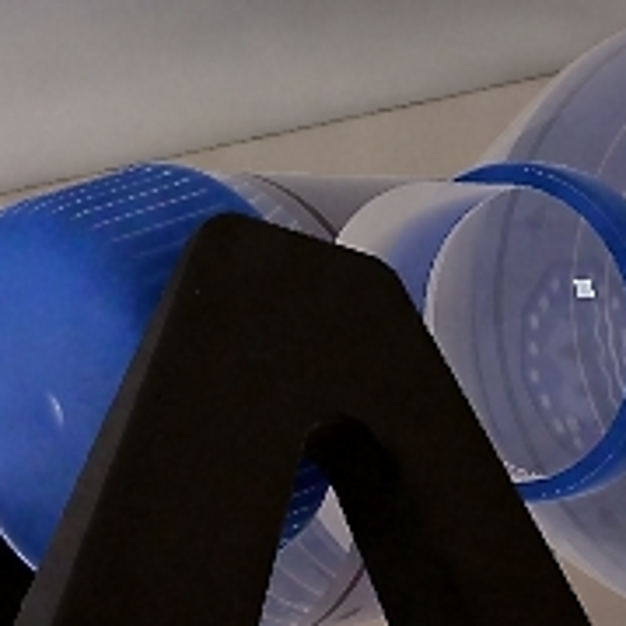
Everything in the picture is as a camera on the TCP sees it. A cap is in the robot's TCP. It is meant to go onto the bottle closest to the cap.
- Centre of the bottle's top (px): x=426, y=336
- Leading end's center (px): x=192, y=360
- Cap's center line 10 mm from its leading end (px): x=85, y=399
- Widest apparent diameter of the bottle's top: 313 px
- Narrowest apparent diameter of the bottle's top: 243 px
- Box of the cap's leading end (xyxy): [65, 161, 342, 556]
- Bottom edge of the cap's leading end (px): x=239, y=557
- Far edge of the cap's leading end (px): x=73, y=366
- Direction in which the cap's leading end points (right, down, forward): [0.74, -0.18, 0.65]
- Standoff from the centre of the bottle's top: 25.1 mm
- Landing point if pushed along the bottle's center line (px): x=411, y=344

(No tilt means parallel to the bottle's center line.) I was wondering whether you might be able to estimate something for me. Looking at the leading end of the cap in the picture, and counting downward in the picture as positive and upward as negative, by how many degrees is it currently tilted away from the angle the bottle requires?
-12°

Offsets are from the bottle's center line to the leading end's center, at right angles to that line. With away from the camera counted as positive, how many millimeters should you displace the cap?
-1.7 mm

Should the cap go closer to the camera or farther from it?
Closer

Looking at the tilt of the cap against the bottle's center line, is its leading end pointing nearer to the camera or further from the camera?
Nearer
